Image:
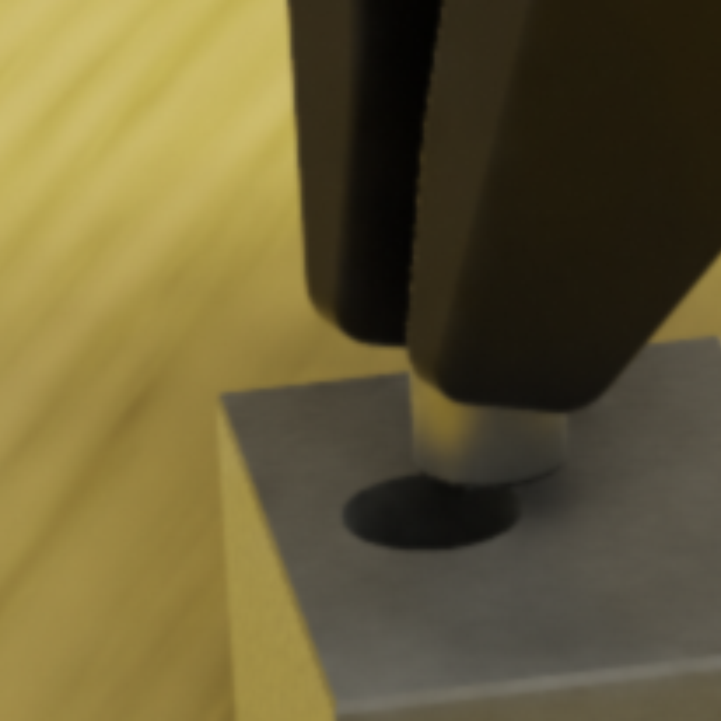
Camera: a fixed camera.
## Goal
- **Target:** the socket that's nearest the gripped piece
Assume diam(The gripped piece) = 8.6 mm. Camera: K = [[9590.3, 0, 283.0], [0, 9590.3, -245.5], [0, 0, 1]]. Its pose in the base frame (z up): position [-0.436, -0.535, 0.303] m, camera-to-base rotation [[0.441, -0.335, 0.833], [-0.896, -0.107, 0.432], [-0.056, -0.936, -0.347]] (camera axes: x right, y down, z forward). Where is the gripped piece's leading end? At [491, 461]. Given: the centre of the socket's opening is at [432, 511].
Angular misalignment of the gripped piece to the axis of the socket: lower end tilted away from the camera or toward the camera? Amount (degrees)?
toward, 2°
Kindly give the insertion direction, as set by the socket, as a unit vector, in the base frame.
[0.00, 0.00, -1.00]
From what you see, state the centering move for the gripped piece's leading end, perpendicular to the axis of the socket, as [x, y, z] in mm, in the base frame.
[-5.1, 1.3, 0.0]
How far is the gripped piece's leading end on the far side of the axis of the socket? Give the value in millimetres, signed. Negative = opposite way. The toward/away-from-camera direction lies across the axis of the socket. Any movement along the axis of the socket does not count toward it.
4
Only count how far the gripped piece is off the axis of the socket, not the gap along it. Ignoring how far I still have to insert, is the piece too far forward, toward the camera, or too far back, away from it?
It's too far back.
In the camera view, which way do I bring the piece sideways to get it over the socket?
To the left
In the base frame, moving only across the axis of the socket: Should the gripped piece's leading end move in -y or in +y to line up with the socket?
+y
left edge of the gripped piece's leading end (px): [415, 464]
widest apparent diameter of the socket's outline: 182 px
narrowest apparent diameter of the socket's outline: 77 px
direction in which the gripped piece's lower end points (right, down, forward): [0.05, 0.95, 0.32]
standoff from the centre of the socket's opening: 1 mm
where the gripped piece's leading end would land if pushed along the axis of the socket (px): [492, 478]
